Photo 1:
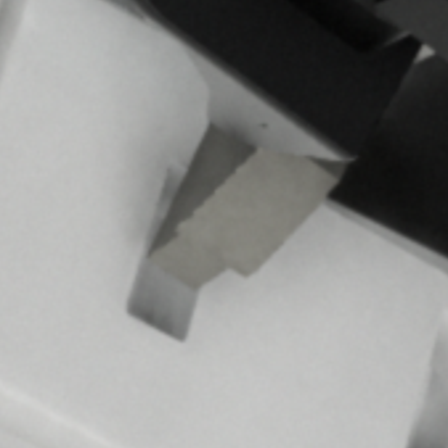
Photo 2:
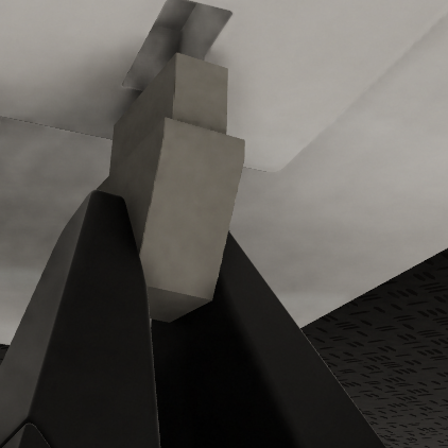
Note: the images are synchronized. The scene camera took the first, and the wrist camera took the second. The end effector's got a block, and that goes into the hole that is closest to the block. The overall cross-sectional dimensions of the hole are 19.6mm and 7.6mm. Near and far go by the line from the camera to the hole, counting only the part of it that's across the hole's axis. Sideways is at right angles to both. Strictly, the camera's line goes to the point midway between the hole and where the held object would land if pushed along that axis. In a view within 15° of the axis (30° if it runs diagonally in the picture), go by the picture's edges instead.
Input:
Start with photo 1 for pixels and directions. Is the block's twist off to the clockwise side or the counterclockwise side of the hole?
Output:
clockwise
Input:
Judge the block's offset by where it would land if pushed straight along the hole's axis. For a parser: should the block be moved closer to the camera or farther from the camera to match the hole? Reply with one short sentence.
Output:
It should be moved closer to the camera.
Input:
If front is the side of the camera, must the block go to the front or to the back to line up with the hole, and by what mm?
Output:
To the front, 2.5 mm.
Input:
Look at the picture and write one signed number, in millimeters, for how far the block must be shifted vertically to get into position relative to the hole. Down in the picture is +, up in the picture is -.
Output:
+2.4 mm
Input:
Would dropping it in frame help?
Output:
Yes
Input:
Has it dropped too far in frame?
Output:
No
